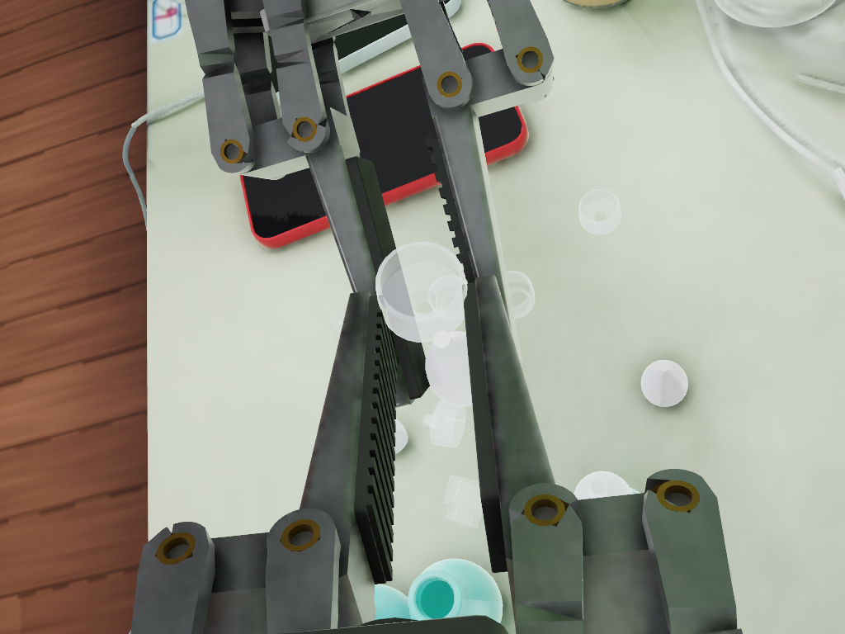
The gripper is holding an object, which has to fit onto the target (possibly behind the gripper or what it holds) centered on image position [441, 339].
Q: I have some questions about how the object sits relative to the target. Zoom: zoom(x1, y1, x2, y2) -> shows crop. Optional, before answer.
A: zoom(350, 260, 470, 380)
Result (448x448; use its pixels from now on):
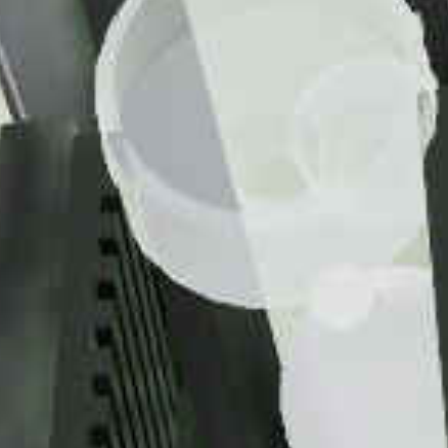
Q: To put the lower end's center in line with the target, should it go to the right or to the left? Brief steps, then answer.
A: Lower end at (284, 195), target at (341, 296)
Gap along the axis ≈ 17.4 mm
Pushed straight on, it lands at (351, 297)
Its miss has a component of 9.9 px to the right
Scale that way ≈ 14.51 px/mm
Offset = 9.9 / 14.51 = 0.7 mm
=> Left
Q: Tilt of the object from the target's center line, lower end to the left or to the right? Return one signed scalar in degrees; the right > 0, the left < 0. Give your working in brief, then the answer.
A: Lower end at (284, 195)
10 mm back along its center line: (270, 127)
If it were straight, that would be at (240, 129)
The difference has a component of 29.5 px to the right
At about 16.35 px/mm, that's 29.5 / 16.35 = 1.8 mm
Its top leans asin(1.8 / 10) = 10° that way, so its lower end points to the left
=> -10
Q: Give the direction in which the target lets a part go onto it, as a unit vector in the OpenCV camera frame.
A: [0.26, 0.39, 0.88]
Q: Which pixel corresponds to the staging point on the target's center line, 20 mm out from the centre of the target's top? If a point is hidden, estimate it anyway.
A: (262, 178)
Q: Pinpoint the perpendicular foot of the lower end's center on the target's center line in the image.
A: (273, 194)
